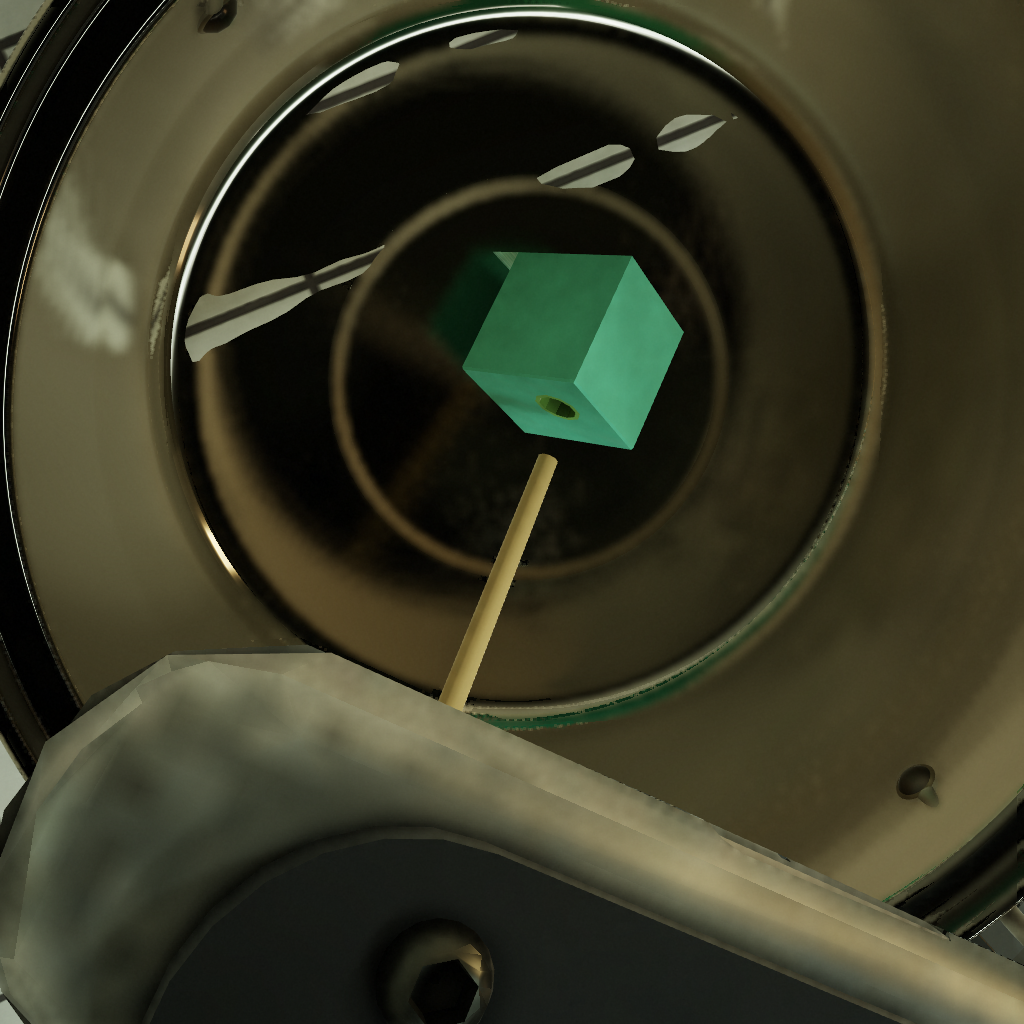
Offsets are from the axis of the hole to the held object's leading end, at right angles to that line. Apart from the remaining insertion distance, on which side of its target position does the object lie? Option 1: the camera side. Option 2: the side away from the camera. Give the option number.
1
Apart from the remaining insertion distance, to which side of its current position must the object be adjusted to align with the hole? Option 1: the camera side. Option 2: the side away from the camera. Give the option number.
2
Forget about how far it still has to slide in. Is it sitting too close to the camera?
Yes
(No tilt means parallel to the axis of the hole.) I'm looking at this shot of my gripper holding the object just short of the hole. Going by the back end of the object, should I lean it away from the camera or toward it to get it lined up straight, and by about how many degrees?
Away from the camera, 8°
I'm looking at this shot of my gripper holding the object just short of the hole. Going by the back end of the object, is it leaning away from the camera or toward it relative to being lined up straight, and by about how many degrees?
Toward the camera, 8°
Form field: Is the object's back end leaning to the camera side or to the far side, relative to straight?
The back end leans 8° to the camera side.
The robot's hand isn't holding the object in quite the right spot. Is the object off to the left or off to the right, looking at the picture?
It's off to the right.
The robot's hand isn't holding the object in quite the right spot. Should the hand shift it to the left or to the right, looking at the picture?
It should shift it to the left.
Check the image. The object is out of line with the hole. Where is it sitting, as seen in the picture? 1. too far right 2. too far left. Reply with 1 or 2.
1
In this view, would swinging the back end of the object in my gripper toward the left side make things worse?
No
